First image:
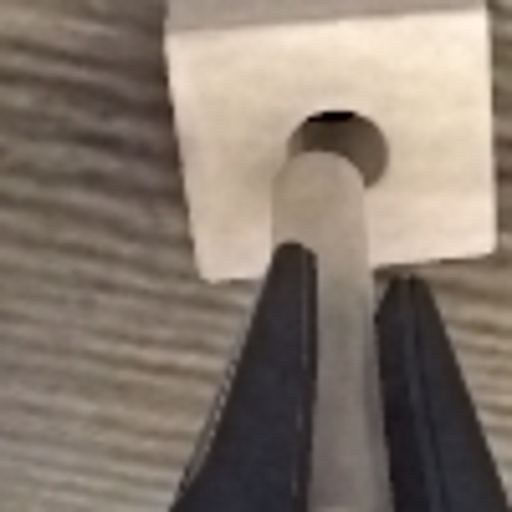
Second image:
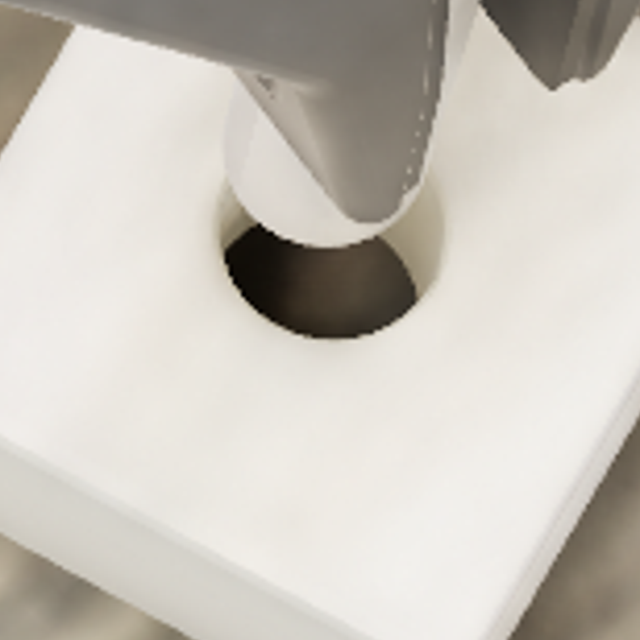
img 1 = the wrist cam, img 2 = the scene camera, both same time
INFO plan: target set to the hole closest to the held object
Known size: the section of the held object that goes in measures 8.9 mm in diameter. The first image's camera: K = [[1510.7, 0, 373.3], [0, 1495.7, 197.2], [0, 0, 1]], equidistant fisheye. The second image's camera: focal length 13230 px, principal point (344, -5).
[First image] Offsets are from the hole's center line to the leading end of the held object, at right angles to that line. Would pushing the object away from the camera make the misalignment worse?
Yes

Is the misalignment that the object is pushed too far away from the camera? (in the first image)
Yes

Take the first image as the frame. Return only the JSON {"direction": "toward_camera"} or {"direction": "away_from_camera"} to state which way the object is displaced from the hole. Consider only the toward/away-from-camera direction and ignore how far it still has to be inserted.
{"direction": "away_from_camera"}

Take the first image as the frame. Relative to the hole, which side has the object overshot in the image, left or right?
Left

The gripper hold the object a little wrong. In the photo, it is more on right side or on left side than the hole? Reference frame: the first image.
Left side

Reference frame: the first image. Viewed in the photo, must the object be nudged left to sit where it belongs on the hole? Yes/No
No
